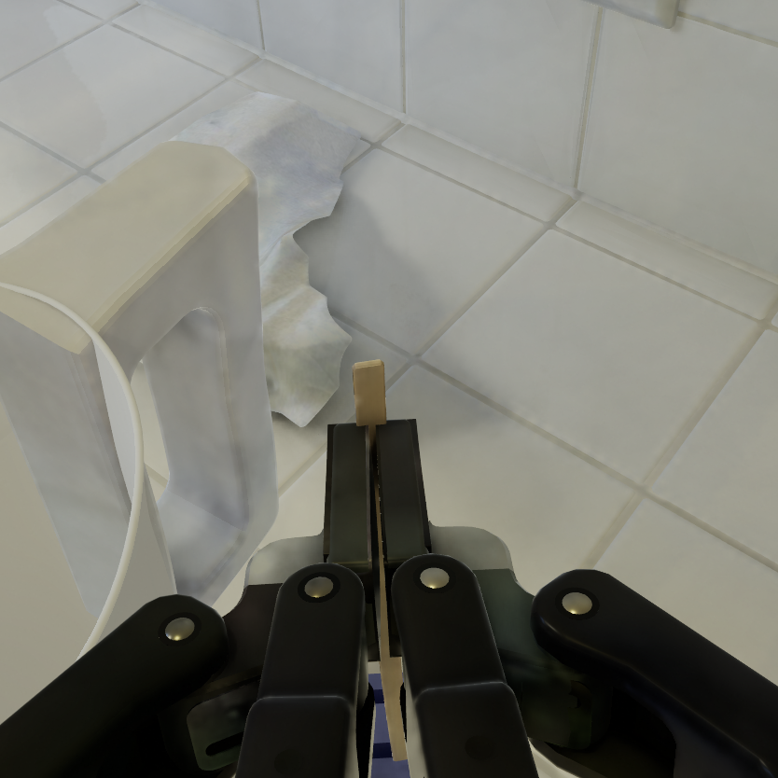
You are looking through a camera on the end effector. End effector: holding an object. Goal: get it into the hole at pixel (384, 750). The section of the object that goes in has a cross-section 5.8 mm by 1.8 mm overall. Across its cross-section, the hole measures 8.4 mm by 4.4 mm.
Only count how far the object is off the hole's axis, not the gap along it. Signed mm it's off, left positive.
-5 mm
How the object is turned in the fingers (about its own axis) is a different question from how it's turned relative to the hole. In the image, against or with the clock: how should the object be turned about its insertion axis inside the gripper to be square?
with the clock
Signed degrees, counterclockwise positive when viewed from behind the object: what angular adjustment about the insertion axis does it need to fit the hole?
-6
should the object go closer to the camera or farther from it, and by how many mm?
farther from the camera, 5 mm
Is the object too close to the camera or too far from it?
Too close
